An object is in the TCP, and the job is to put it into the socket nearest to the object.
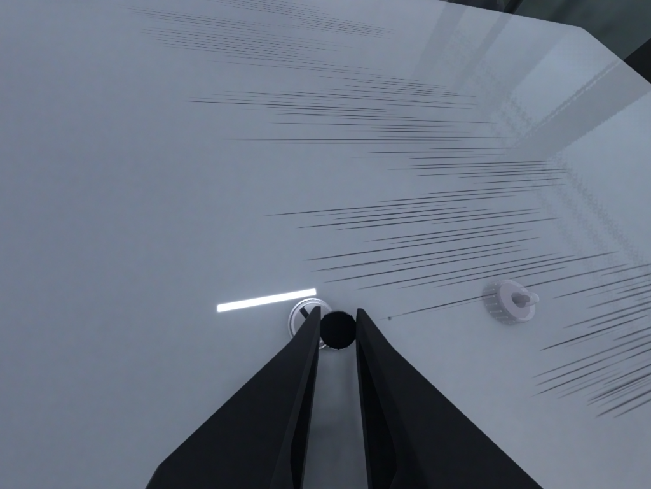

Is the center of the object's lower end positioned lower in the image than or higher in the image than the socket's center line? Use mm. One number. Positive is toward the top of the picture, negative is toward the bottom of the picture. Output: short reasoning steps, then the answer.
Leading end at (337, 328), socket at (313, 322)
Gap along the axis ≈ 11.8 mm
Pushed straight in, it lands at (333, 328)
Its miss has a component of 5.6 px toward the bottom of the picture
Scale that way ≈ 1.85 px/mm
Offset = 5.6 / 1.85 = 3.0 mm
Answer: -3.0
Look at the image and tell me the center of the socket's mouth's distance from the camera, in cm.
12.5 cm
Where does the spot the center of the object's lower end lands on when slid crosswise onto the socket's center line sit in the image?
(316, 321)
